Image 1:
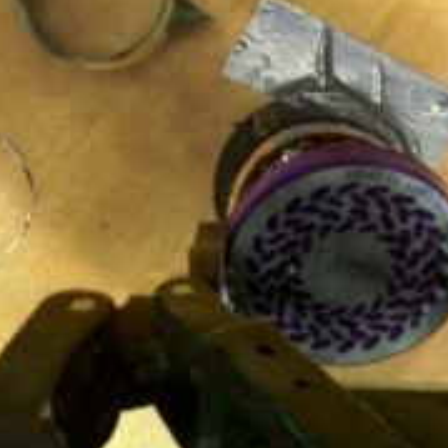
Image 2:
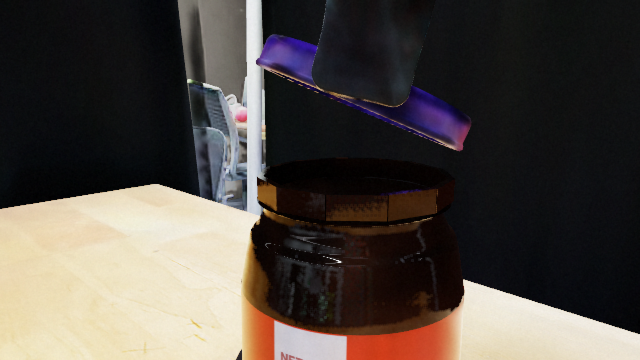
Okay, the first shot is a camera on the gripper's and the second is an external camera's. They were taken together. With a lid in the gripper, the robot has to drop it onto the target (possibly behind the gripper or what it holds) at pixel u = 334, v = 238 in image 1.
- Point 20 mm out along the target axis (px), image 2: [355, 107]
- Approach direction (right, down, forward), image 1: [0.09, -0.03, 1.00]

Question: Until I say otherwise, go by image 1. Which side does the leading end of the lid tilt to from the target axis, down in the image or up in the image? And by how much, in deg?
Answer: 22° up

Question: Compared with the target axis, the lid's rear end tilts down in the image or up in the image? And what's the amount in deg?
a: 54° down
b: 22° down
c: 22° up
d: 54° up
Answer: b
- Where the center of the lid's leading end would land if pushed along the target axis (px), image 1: [335, 240]
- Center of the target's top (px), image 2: [354, 172]
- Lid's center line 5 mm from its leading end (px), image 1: [345, 264]
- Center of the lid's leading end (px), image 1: [342, 253]
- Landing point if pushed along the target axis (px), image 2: [356, 172]
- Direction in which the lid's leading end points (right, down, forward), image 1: [0.01, -0.41, 0.91]
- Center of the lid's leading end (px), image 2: [357, 108]

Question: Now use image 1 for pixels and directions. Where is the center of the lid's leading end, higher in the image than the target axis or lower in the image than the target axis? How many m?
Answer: 0.0005 m lower

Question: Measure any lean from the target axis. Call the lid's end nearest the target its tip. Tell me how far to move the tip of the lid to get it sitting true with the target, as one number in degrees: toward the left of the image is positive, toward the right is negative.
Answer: -4°

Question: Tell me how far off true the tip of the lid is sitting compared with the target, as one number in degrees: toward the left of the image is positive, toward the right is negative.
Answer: 4°
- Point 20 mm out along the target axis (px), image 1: [340, 251]
